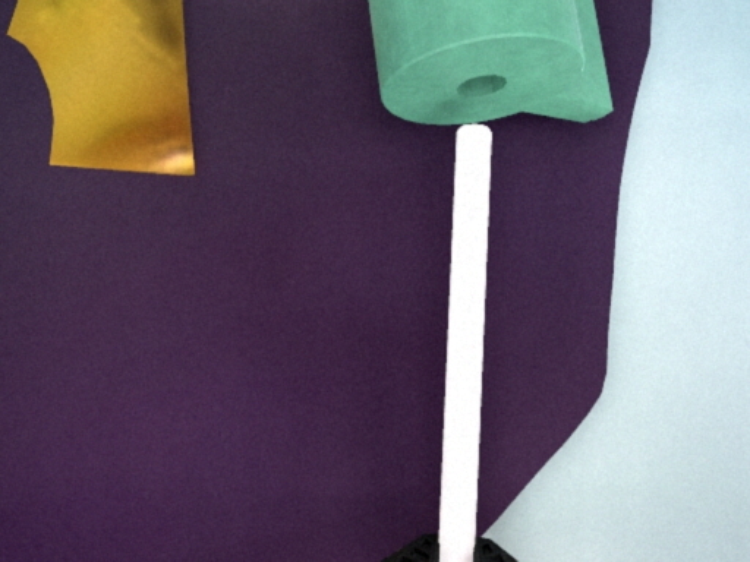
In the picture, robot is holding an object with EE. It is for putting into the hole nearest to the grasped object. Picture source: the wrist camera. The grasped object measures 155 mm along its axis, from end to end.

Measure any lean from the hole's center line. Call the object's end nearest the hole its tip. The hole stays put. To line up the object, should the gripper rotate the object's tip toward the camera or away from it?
Rotate the tip 3° away from the camera.
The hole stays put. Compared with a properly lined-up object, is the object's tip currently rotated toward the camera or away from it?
The tip is rotated 3° toward the camera.
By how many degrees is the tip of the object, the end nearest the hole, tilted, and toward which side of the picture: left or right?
11° to the right
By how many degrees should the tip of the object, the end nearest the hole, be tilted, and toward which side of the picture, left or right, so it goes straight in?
11° to the left
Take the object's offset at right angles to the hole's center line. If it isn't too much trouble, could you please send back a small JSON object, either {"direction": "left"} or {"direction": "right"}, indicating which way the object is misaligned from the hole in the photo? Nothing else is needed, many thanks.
{"direction": "left"}
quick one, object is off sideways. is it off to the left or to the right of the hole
to the left
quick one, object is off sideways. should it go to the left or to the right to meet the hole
to the right
